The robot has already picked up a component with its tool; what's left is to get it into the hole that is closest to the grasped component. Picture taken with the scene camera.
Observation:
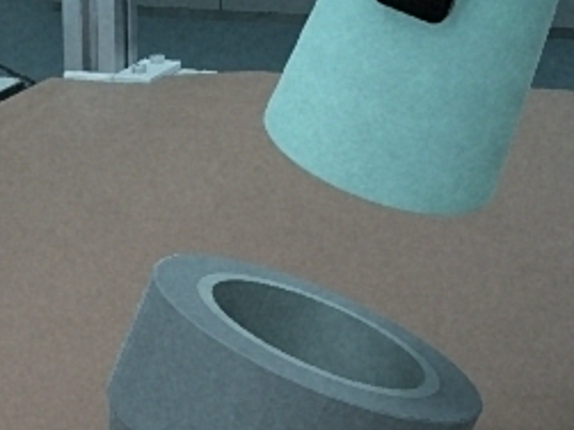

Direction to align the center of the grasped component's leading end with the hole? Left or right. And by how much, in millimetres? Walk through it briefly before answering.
Leading end at (379, 151), hole at (318, 332)
Gap along the axis ≈ 61.6 mm
Pushed straight in, it lands at (298, 329)
Its miss has a component of 19.5 px left
Scale that way ≈ 3.13 px/mm
Offset = 19.5 / 3.13 = 6.2 mm
Final answer: 6.2 mm right
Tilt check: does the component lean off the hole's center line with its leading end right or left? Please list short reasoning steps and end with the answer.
Leading end at (379, 151)
30 mm back along its center line: (415, 62)
If it were straight, that would be at (421, 59)
The difference has a component of 4.3 px left
At about 3.38 px/mm, that's 4.3 / 3.38 = 1.3 mm
Its tail end leans asin(1.3 / 30) = 2° that way, so its leading end points right
Final answer: Right
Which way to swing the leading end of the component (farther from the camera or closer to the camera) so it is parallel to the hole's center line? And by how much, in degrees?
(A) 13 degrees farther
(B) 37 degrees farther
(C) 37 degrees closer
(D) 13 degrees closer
D
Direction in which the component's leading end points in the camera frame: [-0.24, 0.78, 0.57]
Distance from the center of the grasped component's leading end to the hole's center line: 9.1 mm
